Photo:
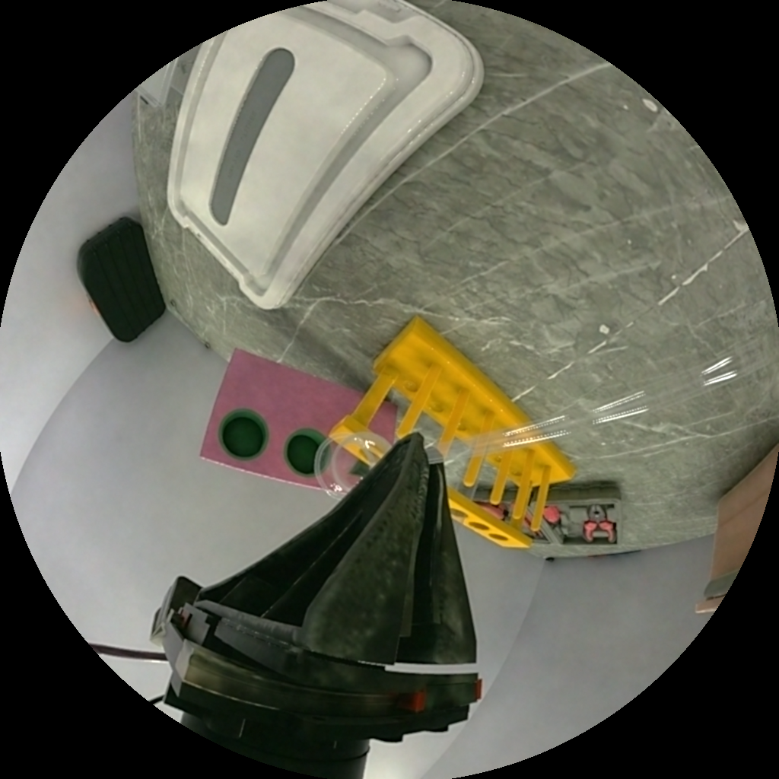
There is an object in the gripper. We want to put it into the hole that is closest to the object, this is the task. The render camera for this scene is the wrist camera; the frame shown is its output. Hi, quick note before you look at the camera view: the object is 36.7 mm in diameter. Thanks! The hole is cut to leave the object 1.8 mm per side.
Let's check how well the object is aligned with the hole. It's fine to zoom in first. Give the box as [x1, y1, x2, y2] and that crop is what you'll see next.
[250, 230, 710, 690]
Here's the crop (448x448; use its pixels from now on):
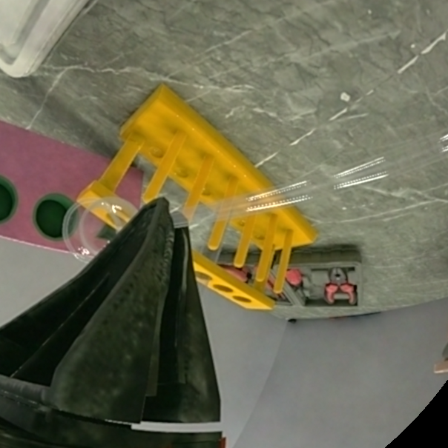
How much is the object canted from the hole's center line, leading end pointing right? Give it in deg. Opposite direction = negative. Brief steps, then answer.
Leading end at [92, 230]
50 mm back along its center line: [155, 222]
If it were straight, that would be at [143, 224]
The difference has a component of 12.2 px right
At about 2.09 px/mm, that's 12.2 / 2.09 = 5.8 mm
Its back end leans asin(5.8 / 50) = 7° that way, so its leading end points left
=> -7
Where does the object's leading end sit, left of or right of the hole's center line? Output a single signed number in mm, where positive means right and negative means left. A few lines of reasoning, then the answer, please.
Leading end at [92, 230], hole at [56, 217]
Gap along the axis ≈ 108.4 mm
Pushed straight in, it lands at [47, 235]
Its miss has a component of 8.0 px left
Scale that way ≈ 1.03 px/mm
Offset = 8.0 / 1.03 = 7.8 mm
=> -7.8
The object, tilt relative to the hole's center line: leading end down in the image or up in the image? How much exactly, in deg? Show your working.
Leading end at [92, 230]
50 mm back along its center line: [155, 222]
If it were straight, that would be at [143, 224]
The difference has a component of 2.6 px up in the image
At about 2.5 px/mm, that's 2.6 / 2.5 = 1.0 mm
Its back end leans asin(1.0 / 50) = 1° that way, so its leading end points down in the image
=> 1 deg down
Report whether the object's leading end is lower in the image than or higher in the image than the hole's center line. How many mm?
18.0 mm lower
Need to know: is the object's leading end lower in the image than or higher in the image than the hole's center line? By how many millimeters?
18.0 mm lower
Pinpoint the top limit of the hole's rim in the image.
[57, 195]
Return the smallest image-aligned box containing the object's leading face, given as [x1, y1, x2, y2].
[62, 198, 120, 263]
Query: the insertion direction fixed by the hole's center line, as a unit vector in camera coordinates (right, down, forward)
[-0.53, 0.29, 0.80]
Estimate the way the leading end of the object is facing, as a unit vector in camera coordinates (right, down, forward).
[-0.63, 0.29, 0.72]
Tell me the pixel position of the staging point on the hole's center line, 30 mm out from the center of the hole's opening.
[65, 214]
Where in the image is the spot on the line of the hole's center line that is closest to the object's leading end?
[106, 200]
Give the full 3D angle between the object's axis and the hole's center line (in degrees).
7
